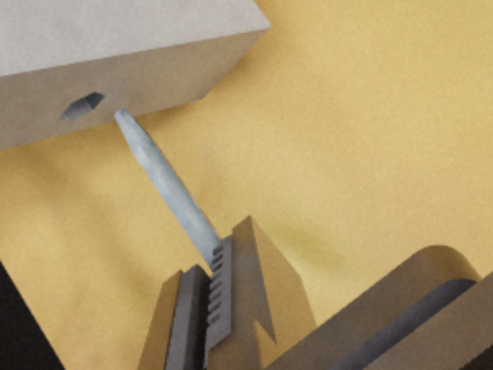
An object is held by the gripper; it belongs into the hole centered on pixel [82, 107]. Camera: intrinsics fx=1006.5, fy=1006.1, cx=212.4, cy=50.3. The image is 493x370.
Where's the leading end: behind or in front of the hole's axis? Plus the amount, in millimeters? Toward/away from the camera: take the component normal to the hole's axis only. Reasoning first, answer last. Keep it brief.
Leading end at (120, 112), hole at (82, 107)
Gap along the axis ≈ 1.6 mm
Pushed straight in, it lands at (115, 104)
Its miss has a component of 16.1 px away from the viewer
Scale that way ≈ 2.0 px/mm
Offset = 16.1 / 2.0 = 8.0 mm
Answer: 8.0 mm behind
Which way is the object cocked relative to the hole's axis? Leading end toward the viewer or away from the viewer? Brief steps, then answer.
If it were straight, the object would be seen about 72° from end-on
It's seen about 67° from end-on
Its tail end leans 72 - 67 = 5° toward the viewer, so its leading end points away from the viewer
Answer: Away
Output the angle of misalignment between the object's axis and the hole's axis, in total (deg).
5
